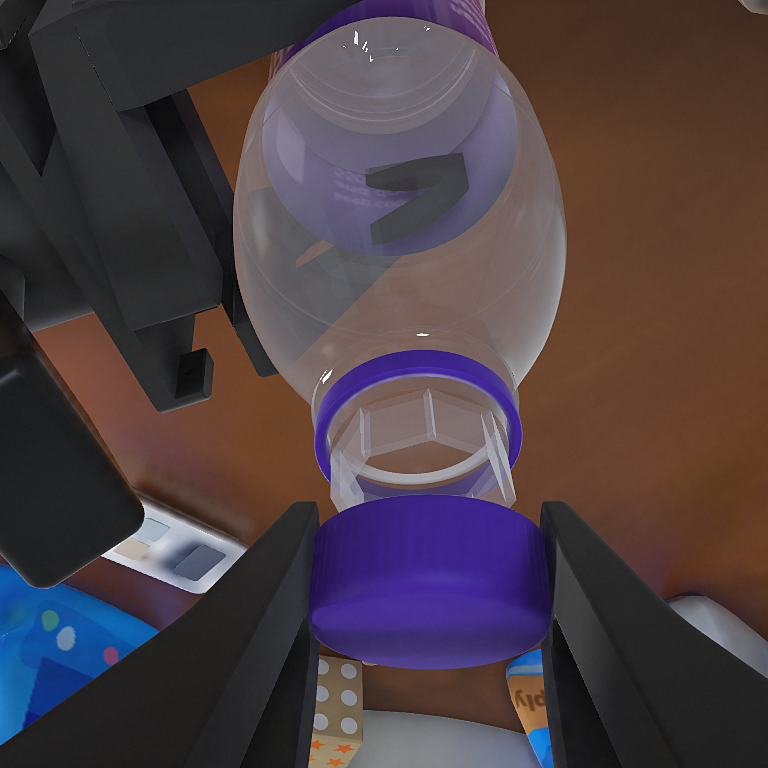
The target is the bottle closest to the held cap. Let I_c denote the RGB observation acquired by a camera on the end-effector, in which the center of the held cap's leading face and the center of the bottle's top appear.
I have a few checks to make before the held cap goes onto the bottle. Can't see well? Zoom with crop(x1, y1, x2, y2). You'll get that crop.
crop(290, 380, 620, 710)
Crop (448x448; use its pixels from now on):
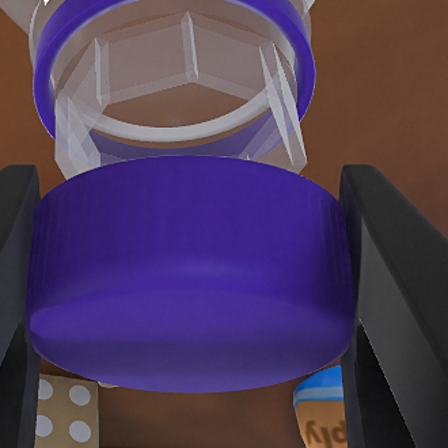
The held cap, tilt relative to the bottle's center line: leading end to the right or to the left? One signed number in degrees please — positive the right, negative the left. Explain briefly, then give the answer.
Leading end at (188, 227)
10 mm back along its center line: (188, 330)
If it were straight, that would be at (196, 317)
The difference has a component of 8.6 px to the left
At about 11.28 px/mm, that's 8.6 / 11.28 = 0.8 mm
Its back end leans asin(0.8 / 10) = 5° that way, so its leading end points to the right
=> 5
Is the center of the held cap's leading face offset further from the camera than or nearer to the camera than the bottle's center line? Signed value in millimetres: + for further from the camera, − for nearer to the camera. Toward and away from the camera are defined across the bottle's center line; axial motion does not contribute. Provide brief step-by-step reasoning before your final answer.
Leading end at (188, 227), bottle at (181, 162)
Gap along the axis ≈ 6.3 mm
Pushed straight on, it lands at (183, 176)
Its miss has a component of 13.7 px further from the camera
Scale that way ≈ 6.76 px/mm
Offset = 13.7 / 6.76 = 2.0 mm
=> 2.0
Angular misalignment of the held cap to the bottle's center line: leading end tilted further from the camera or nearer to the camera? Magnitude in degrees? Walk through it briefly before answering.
If it were straight, the held cap would be seen about 52° from end-on
It's seen about 65° from end-on
Its back end leans 65 - 52 = 13° further from the camera, so its leading end points nearer to the camera
=> 13° nearer
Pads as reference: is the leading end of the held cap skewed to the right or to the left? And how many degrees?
0°
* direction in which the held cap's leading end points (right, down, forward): [0.02, -0.82, 0.57]
